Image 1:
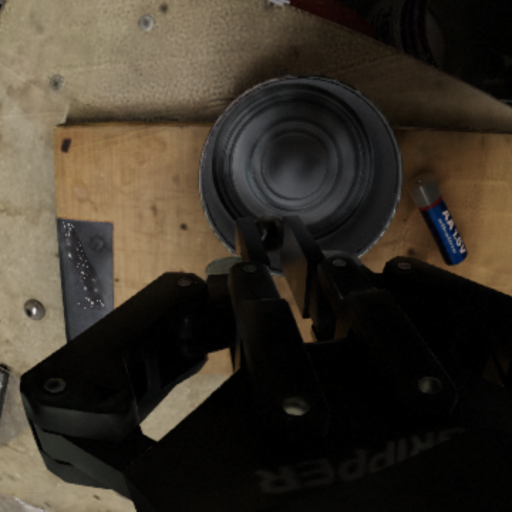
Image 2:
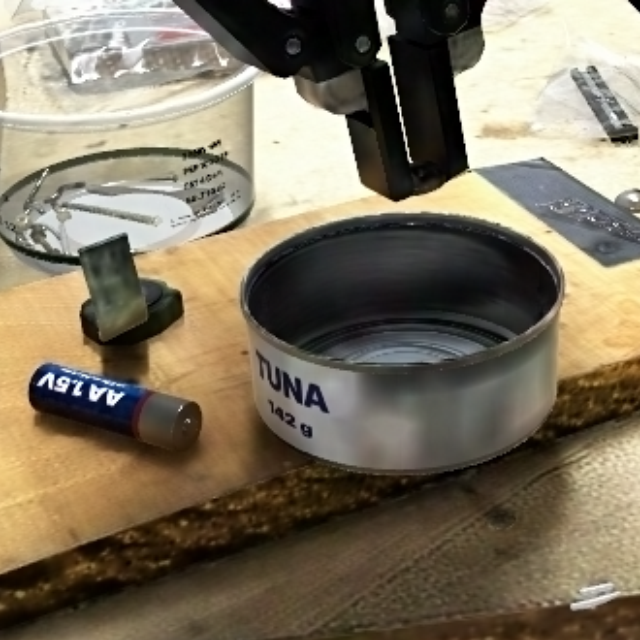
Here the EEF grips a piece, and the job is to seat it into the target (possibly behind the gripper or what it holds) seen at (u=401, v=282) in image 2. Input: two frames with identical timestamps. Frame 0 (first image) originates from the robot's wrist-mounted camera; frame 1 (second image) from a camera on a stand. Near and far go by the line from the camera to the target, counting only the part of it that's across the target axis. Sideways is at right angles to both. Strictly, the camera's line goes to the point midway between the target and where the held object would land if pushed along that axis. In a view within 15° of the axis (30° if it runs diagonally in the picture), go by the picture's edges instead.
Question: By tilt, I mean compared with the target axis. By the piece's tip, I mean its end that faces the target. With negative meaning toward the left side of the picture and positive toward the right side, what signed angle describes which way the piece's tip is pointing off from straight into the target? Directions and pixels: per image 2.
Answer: +7°
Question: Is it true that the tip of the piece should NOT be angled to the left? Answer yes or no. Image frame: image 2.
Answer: no
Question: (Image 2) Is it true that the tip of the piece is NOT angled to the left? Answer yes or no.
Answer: yes
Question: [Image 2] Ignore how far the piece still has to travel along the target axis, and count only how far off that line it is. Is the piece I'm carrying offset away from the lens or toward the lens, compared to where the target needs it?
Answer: It's offset away from the lens.
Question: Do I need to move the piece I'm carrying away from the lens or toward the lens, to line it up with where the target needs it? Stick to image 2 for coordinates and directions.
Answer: I need to move it toward the lens.
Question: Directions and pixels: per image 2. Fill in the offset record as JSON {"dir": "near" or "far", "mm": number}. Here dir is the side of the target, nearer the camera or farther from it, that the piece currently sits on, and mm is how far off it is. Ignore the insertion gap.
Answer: {"dir": "far", "mm": 22}
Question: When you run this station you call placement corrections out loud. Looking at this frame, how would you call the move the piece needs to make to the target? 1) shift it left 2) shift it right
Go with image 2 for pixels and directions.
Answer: 1
